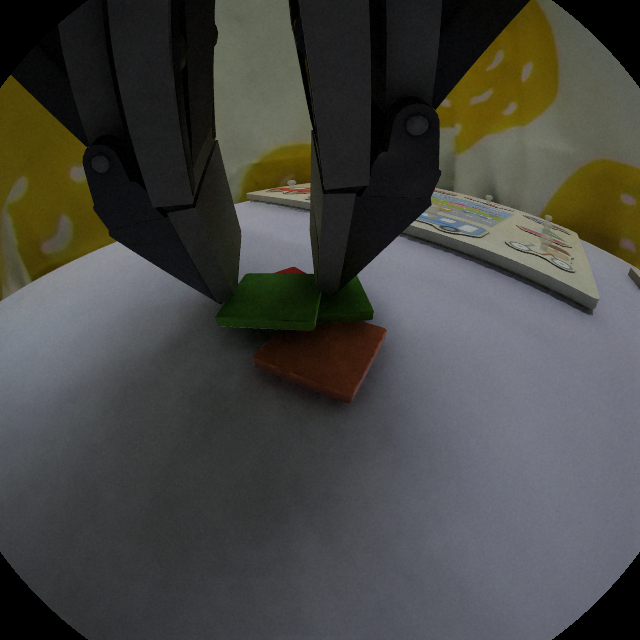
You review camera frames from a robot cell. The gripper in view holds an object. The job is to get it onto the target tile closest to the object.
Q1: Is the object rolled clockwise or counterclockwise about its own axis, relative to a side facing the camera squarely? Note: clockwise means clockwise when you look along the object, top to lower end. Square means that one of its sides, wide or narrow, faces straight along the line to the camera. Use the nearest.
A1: clockwise
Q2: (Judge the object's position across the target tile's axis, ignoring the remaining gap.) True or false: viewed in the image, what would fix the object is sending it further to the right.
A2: True
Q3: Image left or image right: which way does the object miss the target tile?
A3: Image left
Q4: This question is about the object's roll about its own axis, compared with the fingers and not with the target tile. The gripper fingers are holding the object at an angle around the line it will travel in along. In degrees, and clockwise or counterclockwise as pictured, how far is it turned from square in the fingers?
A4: 11.4 degrees, clockwise
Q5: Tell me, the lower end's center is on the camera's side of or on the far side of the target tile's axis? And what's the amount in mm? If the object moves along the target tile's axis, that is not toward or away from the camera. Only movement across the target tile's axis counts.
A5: camera's side, 5.2 mm
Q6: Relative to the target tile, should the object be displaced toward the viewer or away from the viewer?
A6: Away from the viewer
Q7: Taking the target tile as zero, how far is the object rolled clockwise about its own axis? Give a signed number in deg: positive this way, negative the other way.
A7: 10.9
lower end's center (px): (274, 302)
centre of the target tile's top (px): (322, 290)
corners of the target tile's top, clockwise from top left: (281, 275), (355, 271), (375, 311), (278, 317)
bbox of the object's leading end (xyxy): [216, 281, 323, 331]
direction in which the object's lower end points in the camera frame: [0.02, 0.82, 0.58]
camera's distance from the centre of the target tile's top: 8.2 cm
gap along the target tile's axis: 0.3 mm
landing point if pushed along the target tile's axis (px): (274, 302)
